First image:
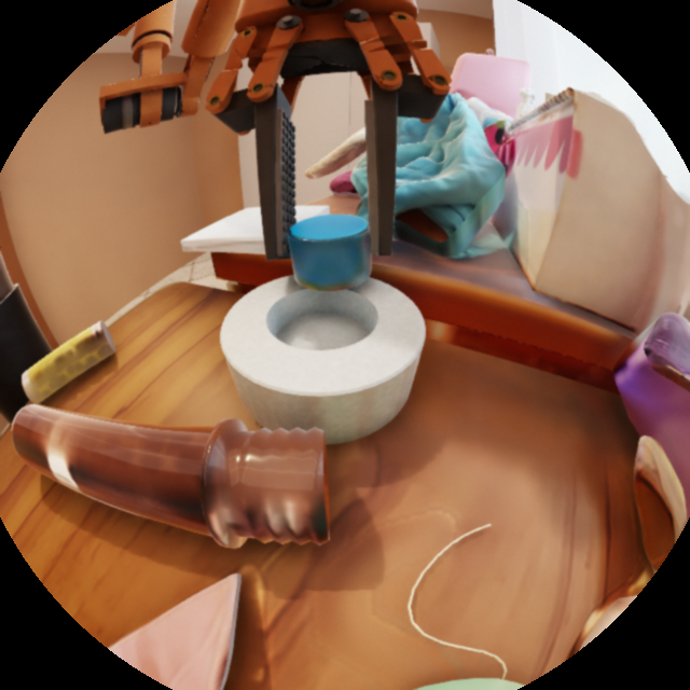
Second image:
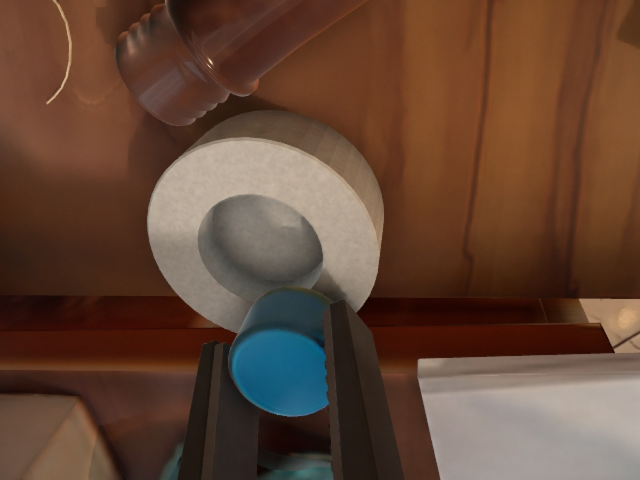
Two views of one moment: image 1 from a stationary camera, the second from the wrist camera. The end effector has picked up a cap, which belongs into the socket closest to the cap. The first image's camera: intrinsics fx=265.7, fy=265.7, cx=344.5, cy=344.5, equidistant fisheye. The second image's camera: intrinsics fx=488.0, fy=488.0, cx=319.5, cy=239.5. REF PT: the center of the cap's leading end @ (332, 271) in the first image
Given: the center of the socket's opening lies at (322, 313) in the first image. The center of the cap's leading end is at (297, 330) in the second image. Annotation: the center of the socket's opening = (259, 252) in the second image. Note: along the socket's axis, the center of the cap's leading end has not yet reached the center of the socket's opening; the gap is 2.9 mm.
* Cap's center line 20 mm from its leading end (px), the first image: (328, 226)
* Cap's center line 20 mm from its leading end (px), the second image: (283, 372)
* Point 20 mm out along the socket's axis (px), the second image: (238, 294)
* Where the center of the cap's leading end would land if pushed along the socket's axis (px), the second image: (299, 324)
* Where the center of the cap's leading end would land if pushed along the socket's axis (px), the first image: (332, 277)
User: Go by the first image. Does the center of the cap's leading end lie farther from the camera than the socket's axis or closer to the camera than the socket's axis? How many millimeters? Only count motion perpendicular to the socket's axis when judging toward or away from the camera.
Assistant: Farther, 27.8 mm
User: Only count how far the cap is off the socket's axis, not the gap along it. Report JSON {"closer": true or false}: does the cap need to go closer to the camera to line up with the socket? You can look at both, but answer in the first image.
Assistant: {"closer": true}
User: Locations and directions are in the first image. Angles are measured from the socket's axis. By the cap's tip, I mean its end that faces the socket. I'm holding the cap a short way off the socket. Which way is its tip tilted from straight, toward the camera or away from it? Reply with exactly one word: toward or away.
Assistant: away
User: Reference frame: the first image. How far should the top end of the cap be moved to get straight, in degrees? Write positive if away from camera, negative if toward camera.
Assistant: +5°
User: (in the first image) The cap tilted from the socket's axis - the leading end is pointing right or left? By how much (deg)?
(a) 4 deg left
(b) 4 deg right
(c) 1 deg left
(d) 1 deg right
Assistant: b
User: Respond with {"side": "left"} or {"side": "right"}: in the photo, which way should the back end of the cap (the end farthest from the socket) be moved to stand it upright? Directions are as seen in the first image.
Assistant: {"side": "right"}
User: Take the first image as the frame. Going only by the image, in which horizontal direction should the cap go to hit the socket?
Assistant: Leftward
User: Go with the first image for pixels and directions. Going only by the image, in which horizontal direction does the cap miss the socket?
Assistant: Rightward
